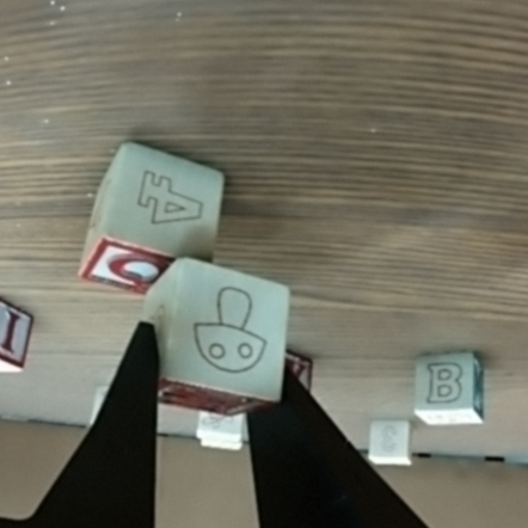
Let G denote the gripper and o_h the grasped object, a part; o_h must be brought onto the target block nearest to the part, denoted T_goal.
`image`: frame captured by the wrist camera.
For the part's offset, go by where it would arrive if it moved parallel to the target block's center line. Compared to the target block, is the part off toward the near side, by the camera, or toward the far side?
Toward the near side, 4.7 mm.
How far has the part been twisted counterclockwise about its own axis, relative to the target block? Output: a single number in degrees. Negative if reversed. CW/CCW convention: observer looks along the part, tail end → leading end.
+1.4
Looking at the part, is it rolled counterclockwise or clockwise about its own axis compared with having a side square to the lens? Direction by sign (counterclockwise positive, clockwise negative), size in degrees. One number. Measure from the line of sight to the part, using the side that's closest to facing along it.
-19.5
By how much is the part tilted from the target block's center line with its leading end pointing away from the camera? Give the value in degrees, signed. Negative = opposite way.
-1.1
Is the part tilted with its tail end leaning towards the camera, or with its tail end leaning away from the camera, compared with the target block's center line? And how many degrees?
1.1° away
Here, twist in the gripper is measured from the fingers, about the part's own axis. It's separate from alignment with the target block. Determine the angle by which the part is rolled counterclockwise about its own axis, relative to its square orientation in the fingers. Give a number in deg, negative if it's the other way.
-0.2
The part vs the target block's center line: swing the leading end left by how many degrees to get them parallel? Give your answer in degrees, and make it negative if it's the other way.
-0.1
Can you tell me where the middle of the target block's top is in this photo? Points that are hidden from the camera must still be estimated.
(141, 273)
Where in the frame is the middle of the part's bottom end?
(215, 288)
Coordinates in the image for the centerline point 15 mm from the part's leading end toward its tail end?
(208, 343)
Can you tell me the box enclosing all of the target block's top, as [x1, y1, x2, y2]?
[76, 236, 214, 303]
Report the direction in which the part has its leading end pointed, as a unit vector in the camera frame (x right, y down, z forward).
[0.11, -0.96, 0.26]
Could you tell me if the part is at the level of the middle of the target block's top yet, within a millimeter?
no
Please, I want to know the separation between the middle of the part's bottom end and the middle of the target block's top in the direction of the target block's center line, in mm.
3.1
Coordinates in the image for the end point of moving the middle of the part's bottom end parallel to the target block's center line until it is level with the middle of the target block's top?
(216, 278)
